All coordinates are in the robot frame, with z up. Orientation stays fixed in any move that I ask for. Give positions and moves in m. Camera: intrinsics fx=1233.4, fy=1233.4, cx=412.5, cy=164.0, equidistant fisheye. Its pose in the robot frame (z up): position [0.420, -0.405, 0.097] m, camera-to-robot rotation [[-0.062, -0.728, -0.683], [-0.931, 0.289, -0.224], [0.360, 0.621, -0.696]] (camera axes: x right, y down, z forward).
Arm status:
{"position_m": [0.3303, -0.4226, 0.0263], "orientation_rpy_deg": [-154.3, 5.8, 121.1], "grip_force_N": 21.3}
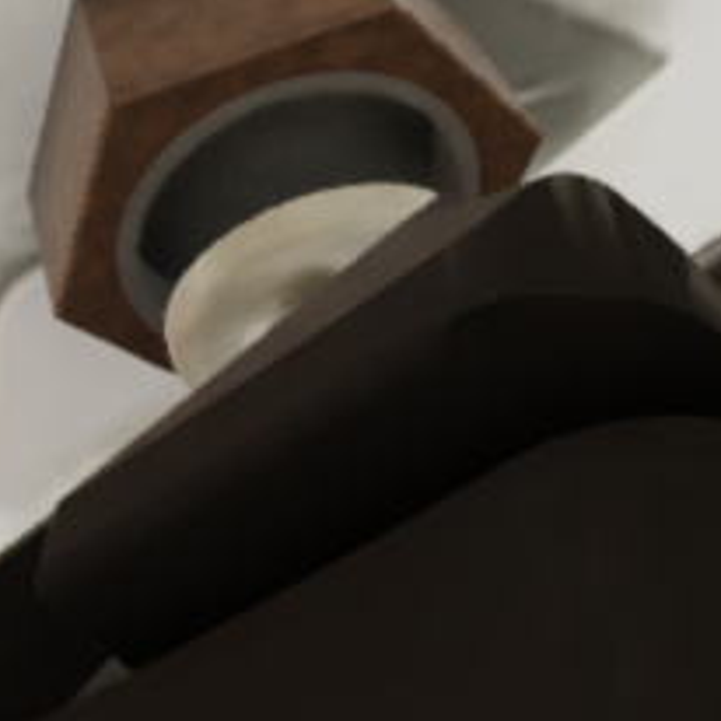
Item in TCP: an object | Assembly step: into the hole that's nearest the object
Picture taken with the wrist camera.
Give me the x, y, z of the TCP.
[0.3303, -0.4226, 0.0263]

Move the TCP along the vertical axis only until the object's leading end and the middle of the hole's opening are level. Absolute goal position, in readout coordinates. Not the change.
[0.3303, -0.4226, 0.0220]

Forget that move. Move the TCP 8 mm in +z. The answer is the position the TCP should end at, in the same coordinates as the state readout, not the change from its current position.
[0.3303, -0.4226, 0.0343]
